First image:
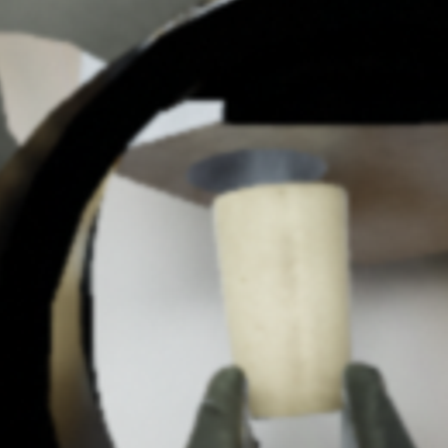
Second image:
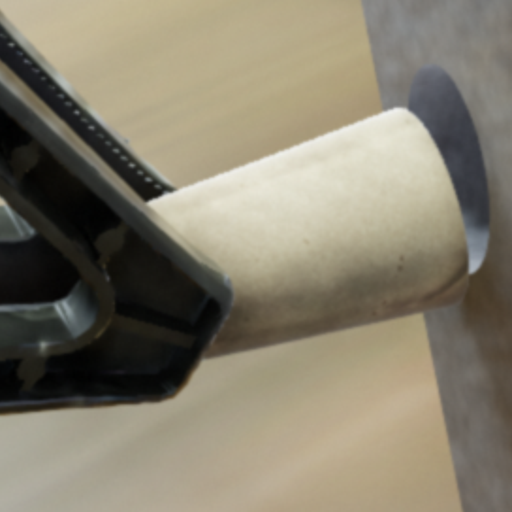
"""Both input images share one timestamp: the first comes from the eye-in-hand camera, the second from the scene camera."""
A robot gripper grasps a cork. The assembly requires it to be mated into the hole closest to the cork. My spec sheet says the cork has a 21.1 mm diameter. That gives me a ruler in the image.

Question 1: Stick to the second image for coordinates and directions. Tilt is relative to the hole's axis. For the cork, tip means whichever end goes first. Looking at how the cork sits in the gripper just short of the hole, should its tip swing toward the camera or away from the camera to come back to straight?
Its tip should swing 1.9° away from the camera.
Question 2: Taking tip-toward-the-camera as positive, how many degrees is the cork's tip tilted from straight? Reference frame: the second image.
1.9 degrees
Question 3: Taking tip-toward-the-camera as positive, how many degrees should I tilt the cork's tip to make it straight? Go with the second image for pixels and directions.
-1.9 degrees
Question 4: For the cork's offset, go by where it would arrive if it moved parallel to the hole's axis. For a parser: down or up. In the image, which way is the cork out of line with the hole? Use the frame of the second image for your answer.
down
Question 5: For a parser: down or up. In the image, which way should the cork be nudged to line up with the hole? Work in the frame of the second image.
up
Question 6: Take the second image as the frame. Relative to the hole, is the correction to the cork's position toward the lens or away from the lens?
Away from the lens
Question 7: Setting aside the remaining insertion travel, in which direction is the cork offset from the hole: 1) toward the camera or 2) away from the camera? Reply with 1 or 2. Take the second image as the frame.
1
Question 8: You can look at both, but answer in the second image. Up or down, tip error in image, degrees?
Up 5.0°
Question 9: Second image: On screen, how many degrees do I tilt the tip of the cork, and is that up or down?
5.0°, down
